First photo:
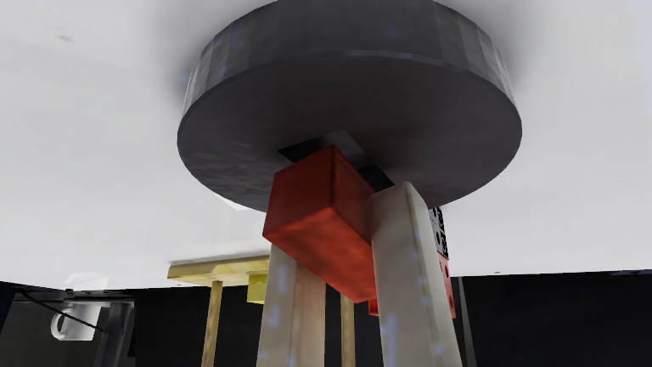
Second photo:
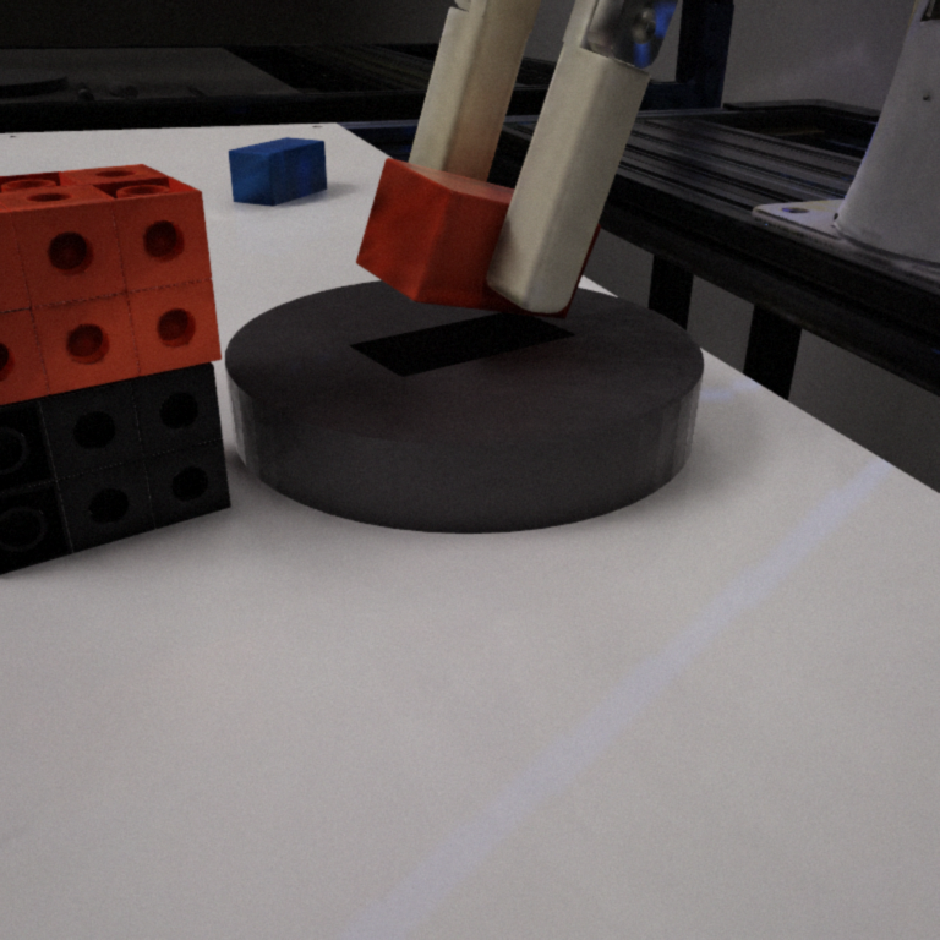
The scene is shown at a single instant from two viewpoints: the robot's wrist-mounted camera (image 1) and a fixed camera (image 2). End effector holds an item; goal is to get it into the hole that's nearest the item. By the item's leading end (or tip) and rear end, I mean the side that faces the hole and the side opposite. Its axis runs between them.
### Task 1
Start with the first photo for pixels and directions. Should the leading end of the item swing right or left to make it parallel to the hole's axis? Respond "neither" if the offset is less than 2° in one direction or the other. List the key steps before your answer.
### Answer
Leading end at (345, 202)
20 mm back along its center line: (345, 243)
If it were straight, that would be at (346, 250)
The difference has a component of 0.9 px left
At about 2.59 px/mm, that's 0.9 / 2.59 = 0.3 mm
Its rear end leans asin(0.3 / 20) = 1° that way, so its leading end points right
Answer: neither

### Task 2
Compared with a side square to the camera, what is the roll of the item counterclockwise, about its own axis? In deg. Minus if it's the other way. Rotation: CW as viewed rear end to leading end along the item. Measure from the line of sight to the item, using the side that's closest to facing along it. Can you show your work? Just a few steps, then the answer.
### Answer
Across its leading end, its midline runs from (318, 213) to (375, 190)
Square to the camera, that would run from (311, 202) to (379, 203)
So it's rolled about 32° counterclockwise
Answer: 32

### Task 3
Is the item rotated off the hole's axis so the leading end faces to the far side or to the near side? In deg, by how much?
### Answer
18° to the far side

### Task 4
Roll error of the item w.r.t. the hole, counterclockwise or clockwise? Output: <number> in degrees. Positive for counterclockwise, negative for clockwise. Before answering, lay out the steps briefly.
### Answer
Across its leading end, its midline runs from (318, 213) to (375, 190)
Matched to the hole, that would run from (316, 212) to (376, 192)
So it's rolled about 5° counterclockwise
Answer: 5

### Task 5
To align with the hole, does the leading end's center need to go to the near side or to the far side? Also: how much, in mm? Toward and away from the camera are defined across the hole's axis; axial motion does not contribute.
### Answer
0.1 mm to the near side
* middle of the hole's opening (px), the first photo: (345, 172)
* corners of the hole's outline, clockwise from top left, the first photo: (275, 150), (343, 128), (400, 190), (346, 201)
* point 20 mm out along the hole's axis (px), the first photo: (346, 216)
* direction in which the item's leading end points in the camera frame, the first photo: [0.04, -0.73, 0.68]
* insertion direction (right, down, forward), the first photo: [0.00, -0.91, 0.42]
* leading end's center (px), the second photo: (465, 292)
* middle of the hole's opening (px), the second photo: (465, 340)
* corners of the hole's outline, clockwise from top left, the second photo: (348, 345), (517, 309), (577, 335), (401, 377)
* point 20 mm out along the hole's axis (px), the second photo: (465, 272)
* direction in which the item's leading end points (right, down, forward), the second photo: [-0.32, 0.87, 0.38]
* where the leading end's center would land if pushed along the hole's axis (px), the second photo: (464, 339)
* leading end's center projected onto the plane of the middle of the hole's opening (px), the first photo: (344, 172)
